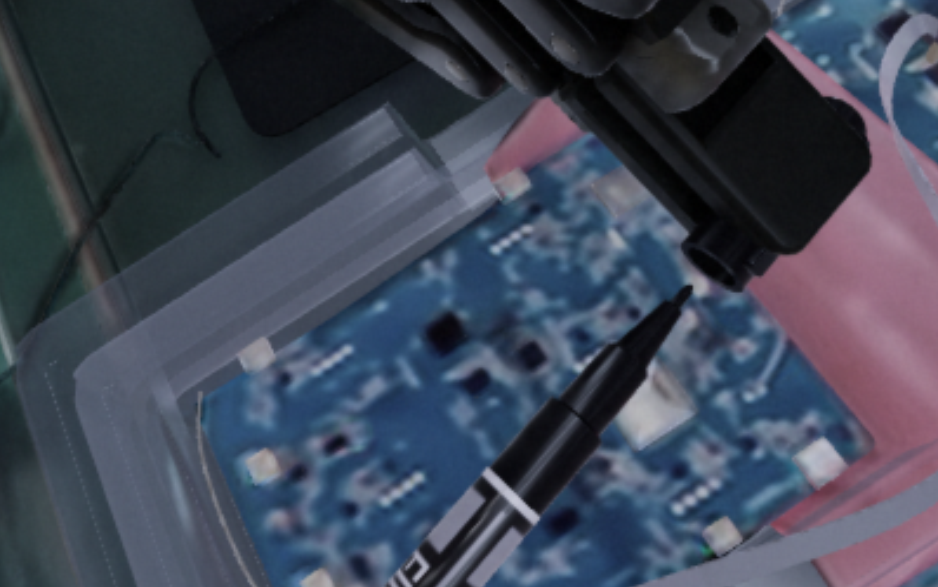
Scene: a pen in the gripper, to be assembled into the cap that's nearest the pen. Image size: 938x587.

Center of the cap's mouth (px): x=711, y=266
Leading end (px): x=691, y=285
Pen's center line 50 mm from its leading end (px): x=466, y=547
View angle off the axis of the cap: 72°
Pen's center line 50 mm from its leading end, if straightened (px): x=462, y=544
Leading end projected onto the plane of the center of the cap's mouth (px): x=707, y=267
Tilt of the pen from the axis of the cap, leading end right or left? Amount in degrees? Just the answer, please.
Left, 1°
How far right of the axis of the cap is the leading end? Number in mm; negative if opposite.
-0.4
